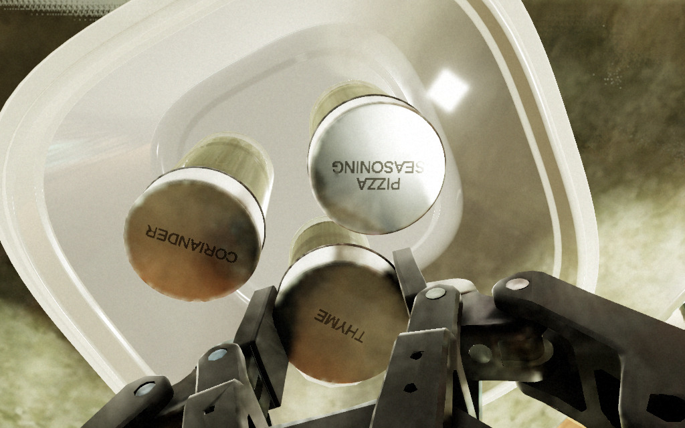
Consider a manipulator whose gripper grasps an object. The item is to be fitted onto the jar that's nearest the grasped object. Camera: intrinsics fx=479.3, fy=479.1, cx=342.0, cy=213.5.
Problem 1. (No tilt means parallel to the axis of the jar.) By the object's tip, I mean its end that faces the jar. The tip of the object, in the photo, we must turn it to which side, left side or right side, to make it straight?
left
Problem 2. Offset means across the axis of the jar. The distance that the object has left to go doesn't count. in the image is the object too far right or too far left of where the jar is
too far right
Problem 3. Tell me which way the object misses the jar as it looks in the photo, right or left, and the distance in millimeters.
Right, 2.8 millimeters
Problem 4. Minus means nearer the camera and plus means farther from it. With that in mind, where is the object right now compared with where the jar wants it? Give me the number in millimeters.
-20.6 mm
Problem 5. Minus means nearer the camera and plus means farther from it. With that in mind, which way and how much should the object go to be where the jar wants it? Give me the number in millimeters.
+20.6 mm
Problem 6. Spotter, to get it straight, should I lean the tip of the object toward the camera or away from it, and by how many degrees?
Toward the camera, 4°
